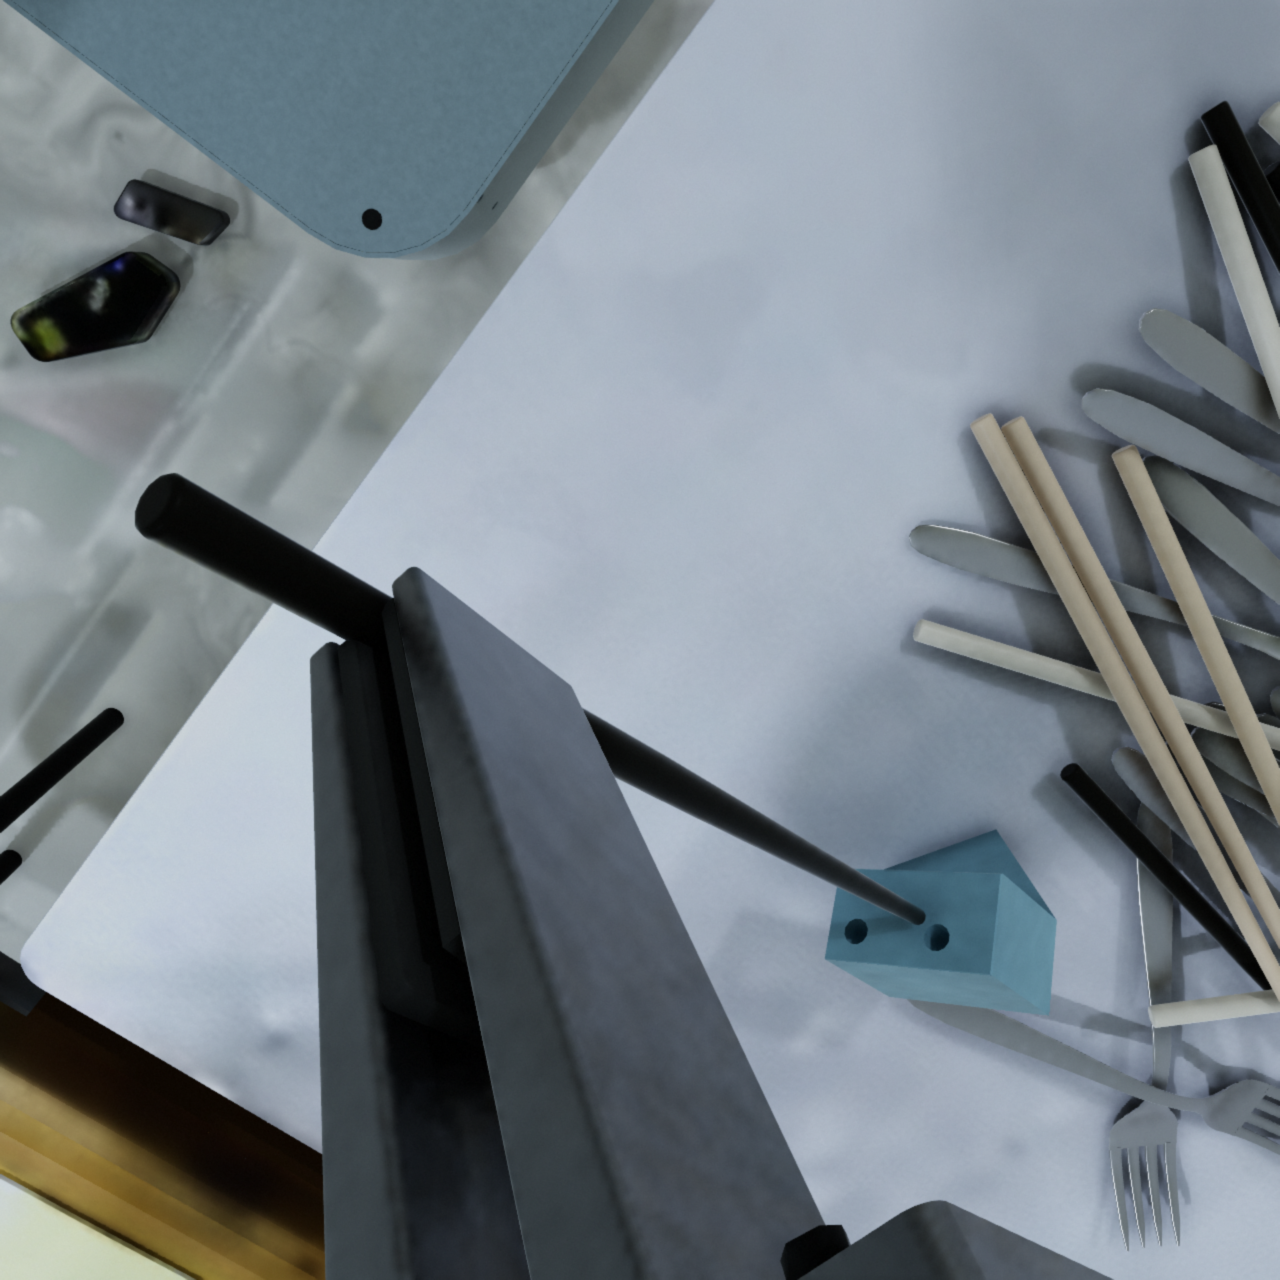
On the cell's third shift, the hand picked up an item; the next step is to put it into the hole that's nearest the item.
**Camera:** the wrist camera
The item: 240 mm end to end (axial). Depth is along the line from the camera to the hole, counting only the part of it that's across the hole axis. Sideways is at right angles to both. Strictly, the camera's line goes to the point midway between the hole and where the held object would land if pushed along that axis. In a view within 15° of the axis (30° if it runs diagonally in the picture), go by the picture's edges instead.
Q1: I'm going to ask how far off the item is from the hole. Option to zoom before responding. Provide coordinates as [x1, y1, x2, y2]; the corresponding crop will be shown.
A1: [860, 850, 970, 960]
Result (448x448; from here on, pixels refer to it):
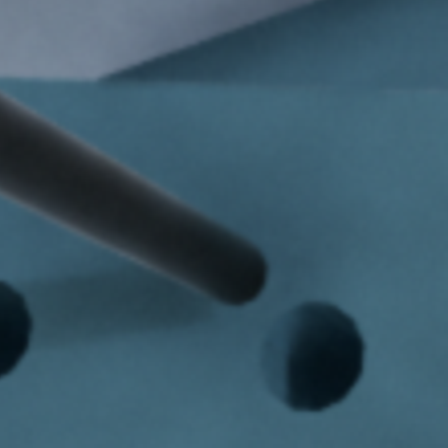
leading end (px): (238, 273)
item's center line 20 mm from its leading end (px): (137, 219)
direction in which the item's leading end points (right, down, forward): [0.51, 0.37, 0.77]
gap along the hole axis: 3 mm
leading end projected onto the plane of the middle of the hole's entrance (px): (258, 288)

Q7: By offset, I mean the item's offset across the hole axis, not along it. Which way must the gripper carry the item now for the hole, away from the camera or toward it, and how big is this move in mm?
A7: Toward the camera, 6 mm.

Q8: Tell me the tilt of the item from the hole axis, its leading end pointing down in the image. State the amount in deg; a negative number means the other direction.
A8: -3

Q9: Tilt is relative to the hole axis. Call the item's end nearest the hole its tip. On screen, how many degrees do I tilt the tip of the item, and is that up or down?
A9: 3°, down

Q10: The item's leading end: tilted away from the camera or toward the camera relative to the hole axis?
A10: away

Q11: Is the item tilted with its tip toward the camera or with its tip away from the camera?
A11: It's tilted 11° with its tip away from the camera.
